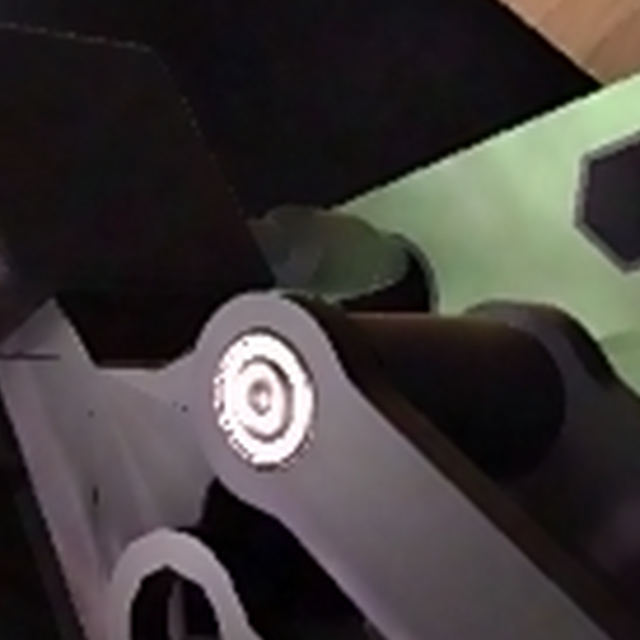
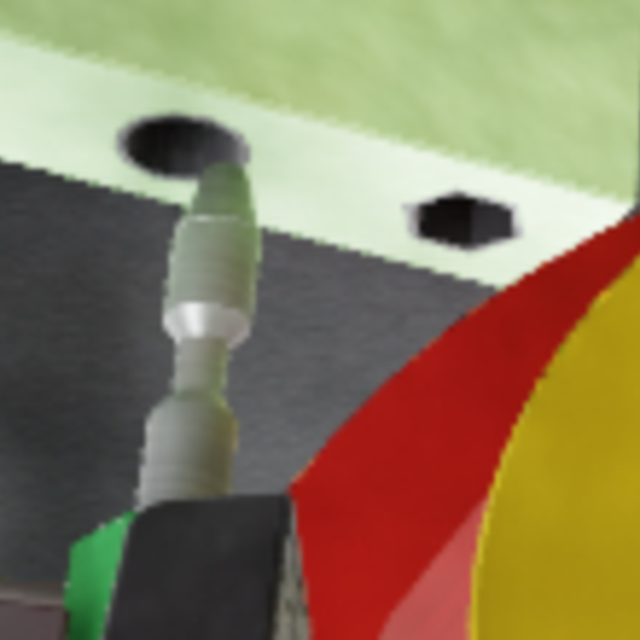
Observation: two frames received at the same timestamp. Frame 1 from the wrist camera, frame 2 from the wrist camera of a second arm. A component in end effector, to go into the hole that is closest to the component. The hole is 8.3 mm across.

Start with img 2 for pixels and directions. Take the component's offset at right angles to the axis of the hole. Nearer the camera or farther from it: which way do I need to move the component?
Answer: Farther from it.
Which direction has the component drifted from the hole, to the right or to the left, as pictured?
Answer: It has drifted to the right.
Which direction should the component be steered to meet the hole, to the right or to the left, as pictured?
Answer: It should be steered to the left.
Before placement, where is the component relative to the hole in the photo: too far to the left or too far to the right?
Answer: It's too far to the right.
